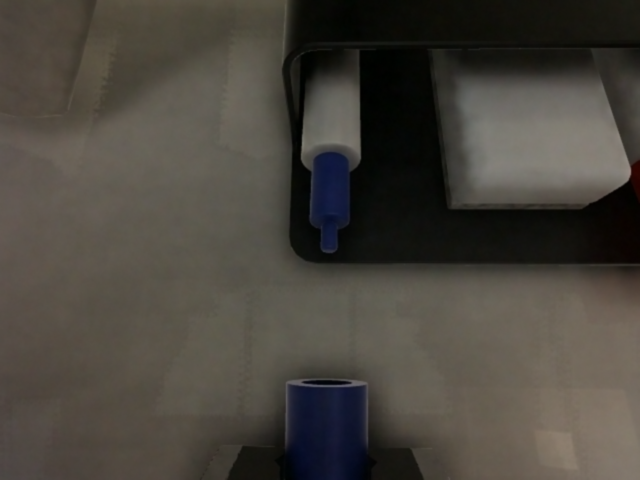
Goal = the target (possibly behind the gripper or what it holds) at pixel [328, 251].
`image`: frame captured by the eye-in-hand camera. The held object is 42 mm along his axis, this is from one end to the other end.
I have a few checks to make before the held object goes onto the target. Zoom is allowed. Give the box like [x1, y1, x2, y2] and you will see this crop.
[130, 90, 520, 480]
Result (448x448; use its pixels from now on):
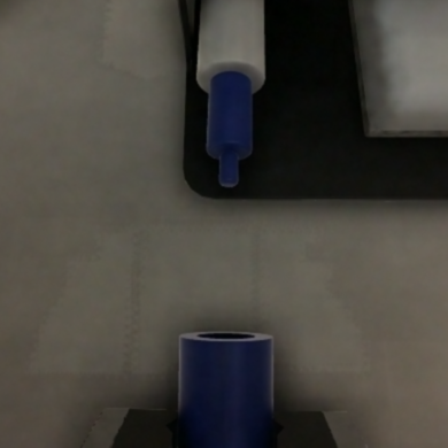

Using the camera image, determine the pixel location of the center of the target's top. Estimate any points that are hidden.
(228, 184)

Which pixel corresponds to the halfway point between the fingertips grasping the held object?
(225, 442)

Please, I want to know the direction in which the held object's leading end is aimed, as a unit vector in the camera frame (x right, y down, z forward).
[0.01, -0.96, 0.29]

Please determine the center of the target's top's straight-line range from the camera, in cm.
9.2 cm

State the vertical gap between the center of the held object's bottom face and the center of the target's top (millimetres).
32.4

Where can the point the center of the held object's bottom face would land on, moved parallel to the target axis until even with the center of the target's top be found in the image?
(227, 184)

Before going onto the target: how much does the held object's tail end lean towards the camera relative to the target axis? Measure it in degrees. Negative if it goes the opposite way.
-3

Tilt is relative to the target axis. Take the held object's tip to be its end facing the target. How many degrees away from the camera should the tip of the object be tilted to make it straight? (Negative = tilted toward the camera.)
3°
